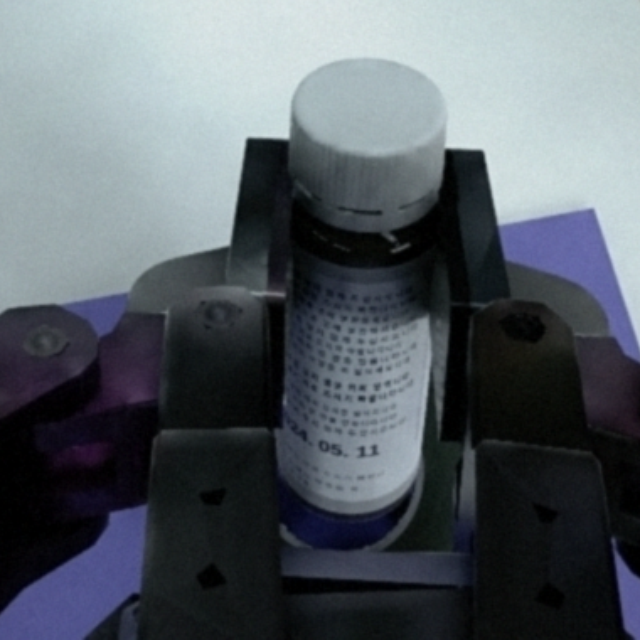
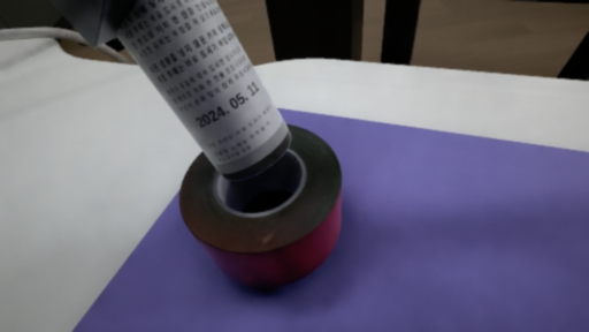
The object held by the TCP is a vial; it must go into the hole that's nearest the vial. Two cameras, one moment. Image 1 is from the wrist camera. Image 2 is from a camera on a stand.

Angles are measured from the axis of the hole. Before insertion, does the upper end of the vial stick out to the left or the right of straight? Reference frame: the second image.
left

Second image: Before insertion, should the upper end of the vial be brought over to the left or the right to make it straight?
right

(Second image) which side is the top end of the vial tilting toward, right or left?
left

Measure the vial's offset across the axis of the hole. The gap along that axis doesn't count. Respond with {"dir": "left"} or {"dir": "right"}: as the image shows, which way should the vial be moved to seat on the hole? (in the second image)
{"dir": "left"}

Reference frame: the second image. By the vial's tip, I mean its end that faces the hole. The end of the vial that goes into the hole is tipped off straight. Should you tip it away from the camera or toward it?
away

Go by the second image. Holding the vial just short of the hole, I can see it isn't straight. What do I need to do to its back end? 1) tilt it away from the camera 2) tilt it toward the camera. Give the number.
2

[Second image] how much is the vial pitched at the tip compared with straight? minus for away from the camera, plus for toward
+22°
